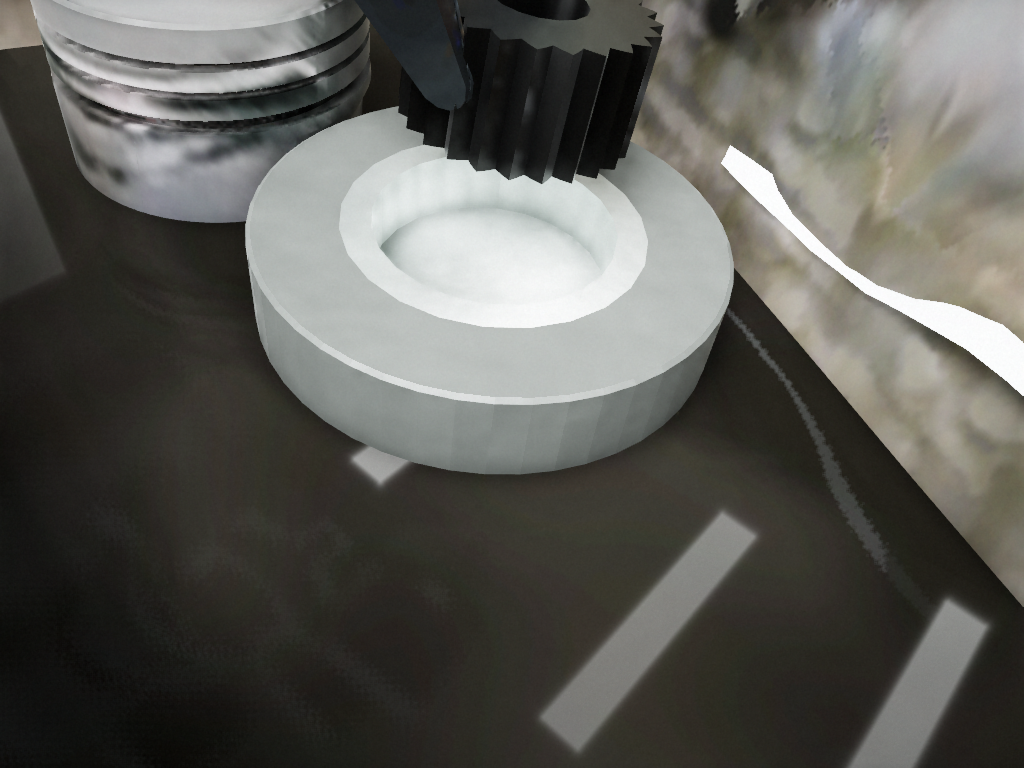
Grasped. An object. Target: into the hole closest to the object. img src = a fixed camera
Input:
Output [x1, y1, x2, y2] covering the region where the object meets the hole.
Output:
[320, 0, 740, 420]
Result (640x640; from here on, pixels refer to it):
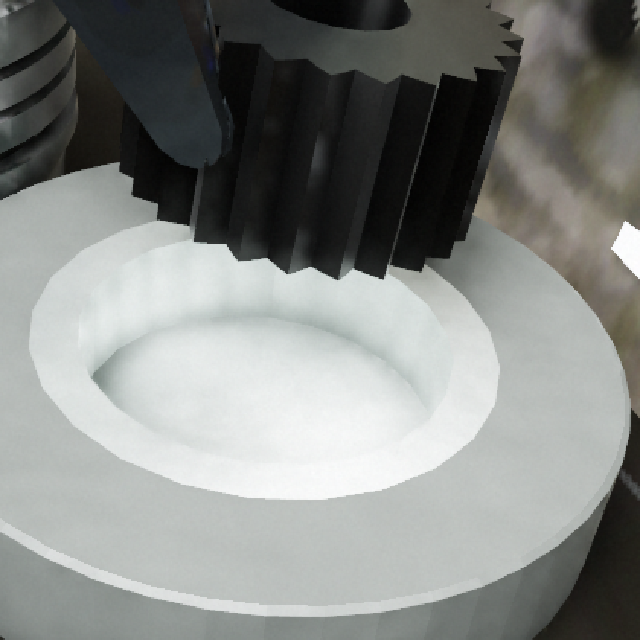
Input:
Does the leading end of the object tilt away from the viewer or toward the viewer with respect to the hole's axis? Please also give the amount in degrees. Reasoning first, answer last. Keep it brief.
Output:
If it were straight, the object would be seen about 60° from end-on
It's seen about 64° from end-on
Its upper end leans 64 - 60 = 4° away from the viewer, so its leading end points toward the viewer
Answer: 4° toward
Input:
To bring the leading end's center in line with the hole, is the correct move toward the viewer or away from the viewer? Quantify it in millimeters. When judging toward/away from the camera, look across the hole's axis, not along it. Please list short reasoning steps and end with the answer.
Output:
Leading end at (296, 184), hole at (267, 339)
Gap along the axis ≈ 15.9 mm
Pushed straight in, it lands at (281, 304)
Its miss has a component of 35.8 px away from the viewer
Scale that way ≈ 5.01 px/mm
Offset = 35.8 / 5.01 = 7.1 mm
Answer: 7.1 mm toward
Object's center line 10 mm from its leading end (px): (314, 98)
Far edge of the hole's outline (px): (280, 237)
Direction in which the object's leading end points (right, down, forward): [-0.19, 0.72, 0.67]
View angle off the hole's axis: 54°
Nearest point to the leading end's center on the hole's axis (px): (281, 217)
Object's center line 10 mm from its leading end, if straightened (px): (306, 99)
